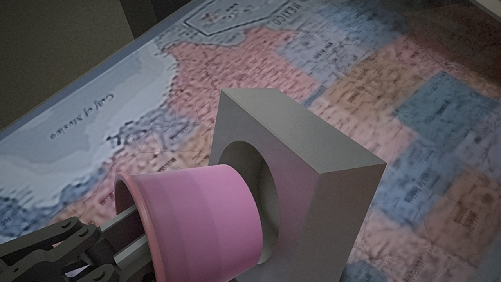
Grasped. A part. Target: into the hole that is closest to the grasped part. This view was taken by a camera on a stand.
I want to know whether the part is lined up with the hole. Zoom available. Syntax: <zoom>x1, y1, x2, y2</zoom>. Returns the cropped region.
<zoom>140, 72, 350, 282</zoom>
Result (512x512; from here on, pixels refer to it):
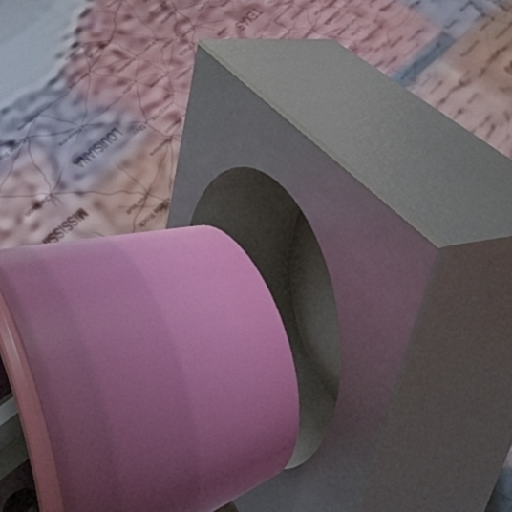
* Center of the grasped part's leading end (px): (230, 349)
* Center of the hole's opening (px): (251, 316)
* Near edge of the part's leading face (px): (290, 340)
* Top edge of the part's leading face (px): (195, 226)
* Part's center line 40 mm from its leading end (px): (53, 407)
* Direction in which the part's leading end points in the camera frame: [0.85, -0.19, 0.49]
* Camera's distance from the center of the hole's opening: 20.6 cm
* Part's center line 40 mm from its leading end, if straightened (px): (52, 385)
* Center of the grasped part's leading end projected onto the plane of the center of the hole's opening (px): (251, 345)
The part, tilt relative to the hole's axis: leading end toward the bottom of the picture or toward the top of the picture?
Up
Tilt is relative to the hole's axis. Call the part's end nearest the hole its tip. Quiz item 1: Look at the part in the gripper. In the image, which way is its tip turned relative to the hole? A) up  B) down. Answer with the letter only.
A
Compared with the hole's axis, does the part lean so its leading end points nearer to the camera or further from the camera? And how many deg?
Nearer, 4 degrees
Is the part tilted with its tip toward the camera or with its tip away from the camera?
It's tilted 4° with its tip toward the camera.
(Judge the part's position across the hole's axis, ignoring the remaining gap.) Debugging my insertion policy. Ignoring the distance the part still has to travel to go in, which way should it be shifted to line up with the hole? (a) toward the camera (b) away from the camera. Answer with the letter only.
a
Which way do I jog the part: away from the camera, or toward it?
toward
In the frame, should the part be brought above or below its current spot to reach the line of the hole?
Above
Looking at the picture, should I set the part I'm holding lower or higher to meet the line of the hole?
higher
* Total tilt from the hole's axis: 7 degrees
